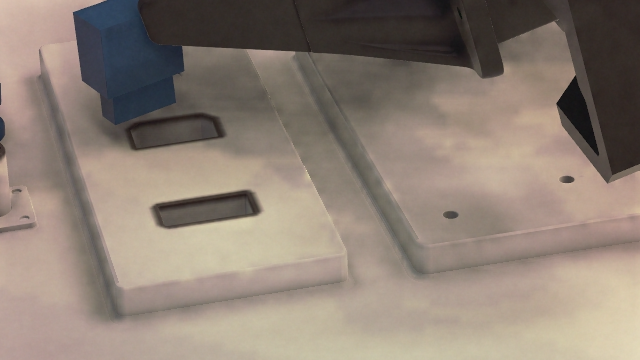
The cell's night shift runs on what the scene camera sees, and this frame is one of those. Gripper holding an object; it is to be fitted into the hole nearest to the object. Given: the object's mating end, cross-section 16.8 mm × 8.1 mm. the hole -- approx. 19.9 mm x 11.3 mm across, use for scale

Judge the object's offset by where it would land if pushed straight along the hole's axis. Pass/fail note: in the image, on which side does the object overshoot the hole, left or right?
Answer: Left
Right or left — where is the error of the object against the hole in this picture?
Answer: Left
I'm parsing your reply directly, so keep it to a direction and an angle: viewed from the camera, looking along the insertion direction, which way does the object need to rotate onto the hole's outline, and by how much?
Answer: clockwise 21.8°
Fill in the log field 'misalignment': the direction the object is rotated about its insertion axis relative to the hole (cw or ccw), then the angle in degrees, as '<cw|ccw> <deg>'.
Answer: ccw 21.8
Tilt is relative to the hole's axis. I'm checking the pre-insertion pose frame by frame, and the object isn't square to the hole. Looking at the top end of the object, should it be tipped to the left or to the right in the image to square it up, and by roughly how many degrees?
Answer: To the right, about 1.7°
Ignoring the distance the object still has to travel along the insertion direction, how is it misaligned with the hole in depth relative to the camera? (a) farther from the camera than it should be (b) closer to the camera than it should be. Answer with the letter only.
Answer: b
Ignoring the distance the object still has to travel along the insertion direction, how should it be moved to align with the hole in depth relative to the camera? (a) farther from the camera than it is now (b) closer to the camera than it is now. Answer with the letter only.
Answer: a
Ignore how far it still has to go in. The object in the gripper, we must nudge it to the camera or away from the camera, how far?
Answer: Away from the camera, 1.2 mm.
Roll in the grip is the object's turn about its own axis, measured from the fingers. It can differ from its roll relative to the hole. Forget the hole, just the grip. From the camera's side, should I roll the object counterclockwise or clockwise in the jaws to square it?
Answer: clockwise
